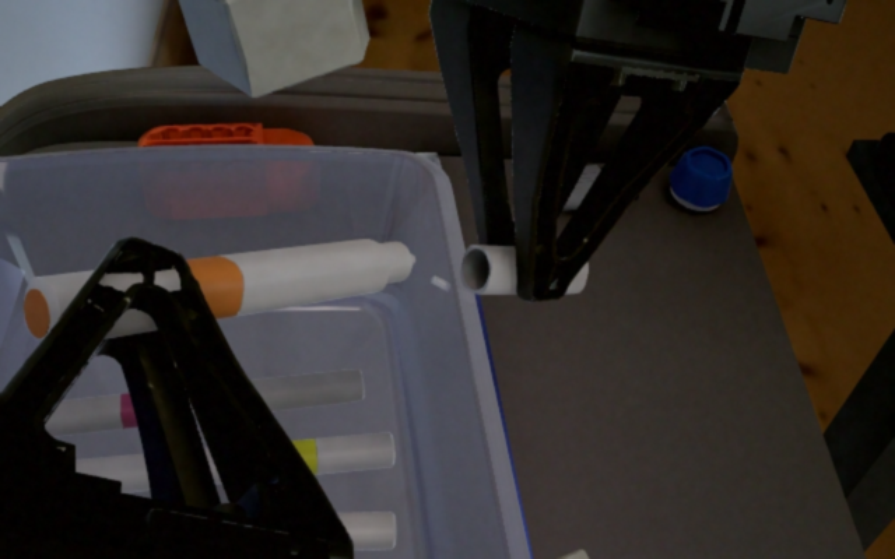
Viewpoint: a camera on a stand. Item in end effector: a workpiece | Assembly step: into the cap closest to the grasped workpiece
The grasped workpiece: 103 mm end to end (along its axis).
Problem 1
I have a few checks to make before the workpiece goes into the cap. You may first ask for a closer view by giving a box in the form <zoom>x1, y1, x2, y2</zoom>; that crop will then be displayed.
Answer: <zoom>280, 130, 570, 420</zoom>
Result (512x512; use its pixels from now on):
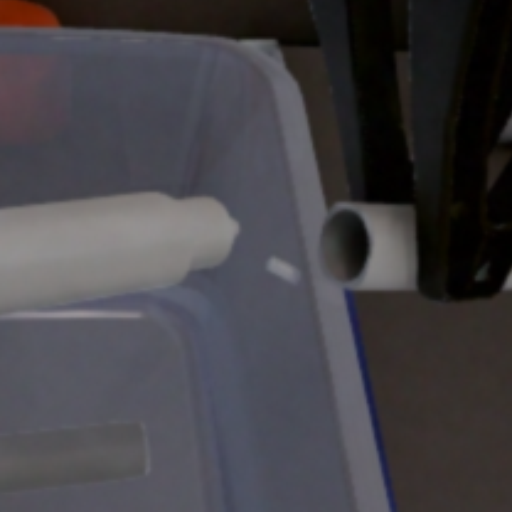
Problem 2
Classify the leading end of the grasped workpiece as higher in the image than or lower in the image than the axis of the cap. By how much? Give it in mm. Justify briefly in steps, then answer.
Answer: Leading end at (236, 227), cap at (345, 245)
Gap along the axis ≈ 17.3 mm
Pushed straight in, it lands at (327, 230)
Its miss has a component of 15.0 px up in the image
Scale that way ≈ 6.55 px/mm
Offset = 15.0 / 6.55 = 2.3 mm
So: Higher, 2.3 mm
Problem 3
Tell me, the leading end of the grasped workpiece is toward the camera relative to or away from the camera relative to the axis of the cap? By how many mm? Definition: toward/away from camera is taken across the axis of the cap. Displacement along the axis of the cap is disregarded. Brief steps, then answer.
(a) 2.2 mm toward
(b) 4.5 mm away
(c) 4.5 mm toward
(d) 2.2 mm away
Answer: Leading end at (236, 227), cap at (345, 245)
Gap along the axis ≈ 17.3 mm
Pushed straight in, it lands at (327, 230)
Its miss has a component of 18.5 px away from the camera
Scale that way ≈ 4.12 px/mm
Offset = 18.5 / 4.12 = 4.5 mm
So: b
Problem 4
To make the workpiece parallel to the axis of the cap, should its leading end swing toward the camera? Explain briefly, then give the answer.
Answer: Leading end at (236, 227)
30 mm back along its center line: (86, 249)
If it were straight, that would be at (58, 222)
The difference has a component of 22.7 px toward the camera
At about 3.75 px/mm, that's 22.7 / 3.75 = 6.1 mm
Its rear end leans asin(6.1 / 30) = 12° that way, so its leading end points away from the camera
So: Yes
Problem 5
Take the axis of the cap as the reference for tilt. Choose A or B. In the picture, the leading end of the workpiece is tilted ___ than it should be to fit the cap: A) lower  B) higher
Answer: B
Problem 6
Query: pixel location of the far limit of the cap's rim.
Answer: (322, 245)
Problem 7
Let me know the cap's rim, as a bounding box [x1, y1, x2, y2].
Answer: [323, 209, 369, 281]
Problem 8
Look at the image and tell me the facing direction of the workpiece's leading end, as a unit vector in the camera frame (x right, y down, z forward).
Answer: [0.65, -0.11, 0.75]
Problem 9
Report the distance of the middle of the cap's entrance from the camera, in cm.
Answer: 26.9 cm
